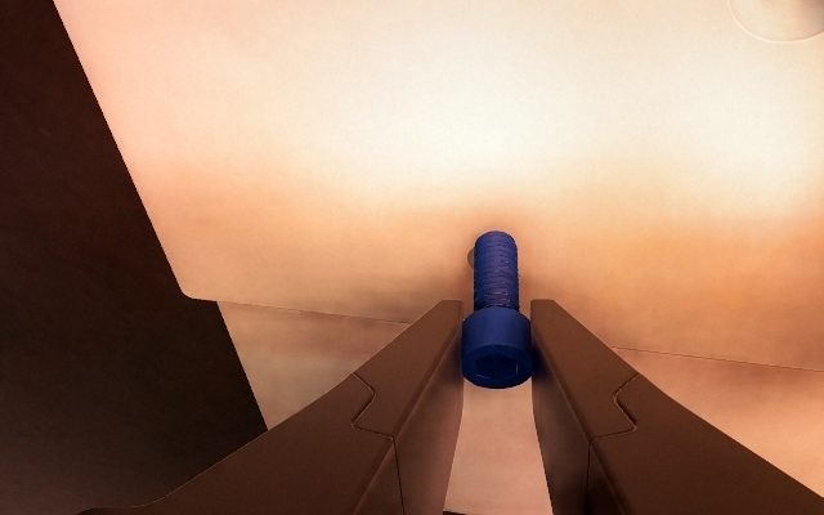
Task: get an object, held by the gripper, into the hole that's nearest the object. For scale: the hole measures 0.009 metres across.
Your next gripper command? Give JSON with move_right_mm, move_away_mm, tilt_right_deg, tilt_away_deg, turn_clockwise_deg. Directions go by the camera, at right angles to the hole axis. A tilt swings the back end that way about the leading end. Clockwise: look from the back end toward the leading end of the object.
{"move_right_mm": -0.4, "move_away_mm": 7.2, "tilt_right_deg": -10, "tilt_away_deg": 1, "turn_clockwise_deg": 0}
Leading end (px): (495, 246)
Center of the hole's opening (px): (489, 261)
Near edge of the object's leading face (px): (499, 230)
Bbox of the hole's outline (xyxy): [467, 245, 511, 277]
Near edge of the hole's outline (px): (493, 245)
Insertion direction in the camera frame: [0.23, -0.70, 0.68]
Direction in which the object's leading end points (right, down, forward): [0.07, -0.71, 0.70]
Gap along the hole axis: 2.7 mm
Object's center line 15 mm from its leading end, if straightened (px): (482, 304)
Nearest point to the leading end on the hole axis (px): (487, 271)
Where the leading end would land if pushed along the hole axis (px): (498, 236)
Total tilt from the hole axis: 10°
